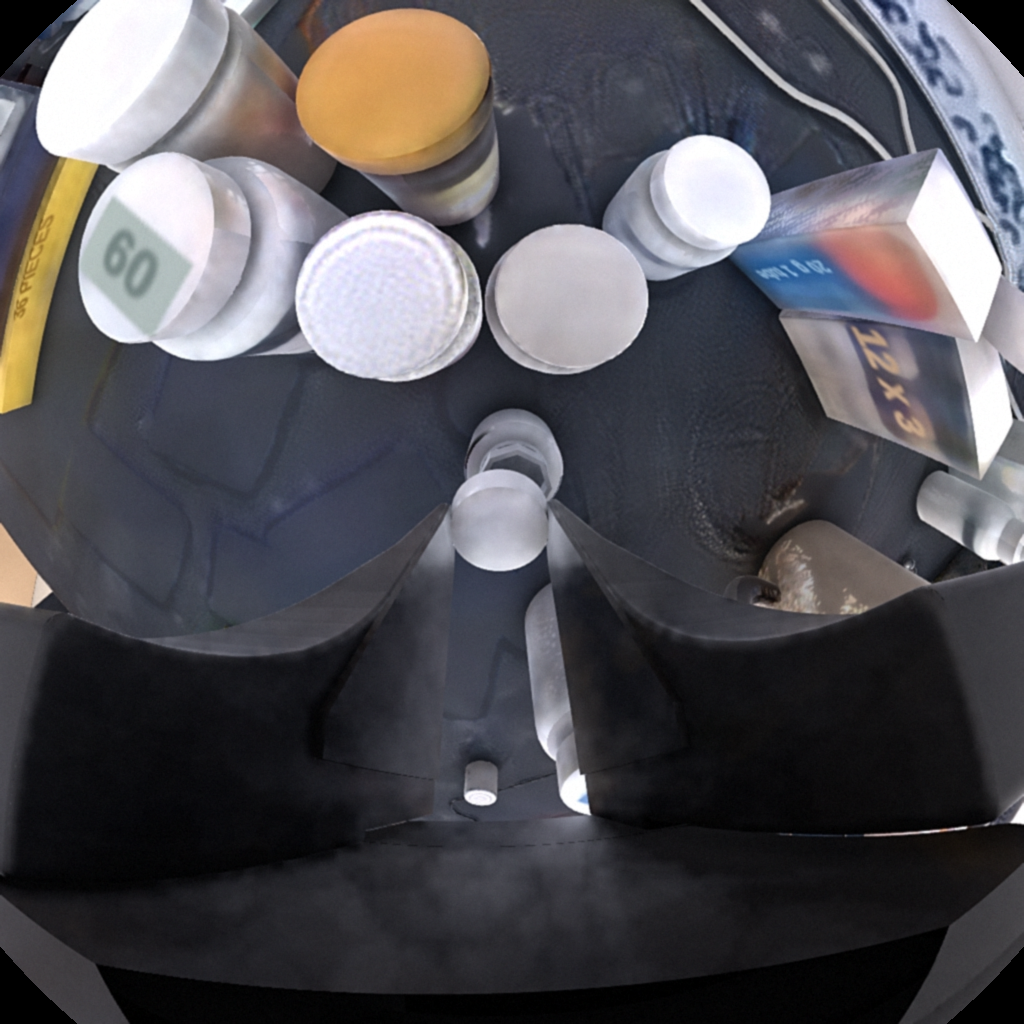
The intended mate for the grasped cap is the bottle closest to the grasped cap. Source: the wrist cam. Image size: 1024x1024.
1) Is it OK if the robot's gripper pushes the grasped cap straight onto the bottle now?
Not yet. Swing the grasped cap's rear end 8 degrees toward the viewer, pivoting on its leading end. Move the grasped cap 4.6 mm to the right and 4.7 mm toward the viewer. Then push it straight on.
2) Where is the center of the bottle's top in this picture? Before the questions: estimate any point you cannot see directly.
[514, 486]
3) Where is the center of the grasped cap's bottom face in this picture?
[499, 510]
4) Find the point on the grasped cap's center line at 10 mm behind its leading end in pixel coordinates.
[499, 529]
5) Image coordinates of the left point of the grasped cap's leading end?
[451, 512]
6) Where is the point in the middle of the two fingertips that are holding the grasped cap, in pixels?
[495, 512]
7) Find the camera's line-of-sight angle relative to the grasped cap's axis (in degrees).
31 degrees
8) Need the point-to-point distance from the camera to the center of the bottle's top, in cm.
13.5 cm
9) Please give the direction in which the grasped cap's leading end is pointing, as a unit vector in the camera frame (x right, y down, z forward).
[-0.03, -0.51, 0.86]
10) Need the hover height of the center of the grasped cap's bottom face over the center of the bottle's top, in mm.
6.9 mm
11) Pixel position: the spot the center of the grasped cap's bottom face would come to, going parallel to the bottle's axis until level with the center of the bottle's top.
[499, 501]
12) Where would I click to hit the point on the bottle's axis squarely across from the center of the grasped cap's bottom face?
[515, 494]
